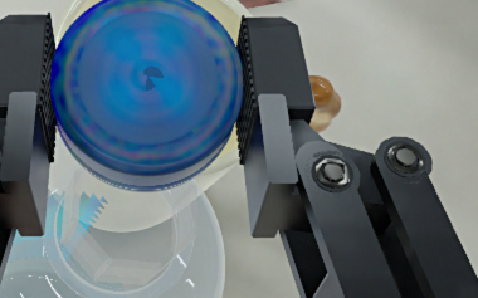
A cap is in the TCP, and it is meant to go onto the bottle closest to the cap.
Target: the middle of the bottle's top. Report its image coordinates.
(136, 203)
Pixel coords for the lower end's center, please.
(144, 105)
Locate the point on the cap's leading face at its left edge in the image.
(56, 101)
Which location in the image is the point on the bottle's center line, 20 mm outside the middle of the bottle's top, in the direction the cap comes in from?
(164, 166)
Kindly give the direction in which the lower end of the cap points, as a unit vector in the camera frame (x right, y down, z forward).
[-0.01, 0.29, 0.96]
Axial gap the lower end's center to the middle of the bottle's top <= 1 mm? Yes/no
No
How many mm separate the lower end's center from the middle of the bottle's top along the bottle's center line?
15 mm
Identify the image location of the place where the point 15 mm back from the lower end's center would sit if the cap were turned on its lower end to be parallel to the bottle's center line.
(166, 65)
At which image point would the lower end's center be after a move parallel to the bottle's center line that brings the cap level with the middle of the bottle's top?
(125, 138)
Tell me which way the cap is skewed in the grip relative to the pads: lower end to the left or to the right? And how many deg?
0 deg
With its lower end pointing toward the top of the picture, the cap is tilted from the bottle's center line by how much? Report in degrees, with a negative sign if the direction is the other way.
10
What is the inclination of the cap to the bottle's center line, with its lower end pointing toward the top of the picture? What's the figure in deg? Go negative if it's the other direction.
10
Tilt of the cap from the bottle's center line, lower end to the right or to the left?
Right
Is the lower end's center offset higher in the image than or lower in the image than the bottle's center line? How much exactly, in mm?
Higher, 13 mm
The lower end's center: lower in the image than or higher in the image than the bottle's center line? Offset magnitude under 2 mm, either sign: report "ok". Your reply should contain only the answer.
Higher
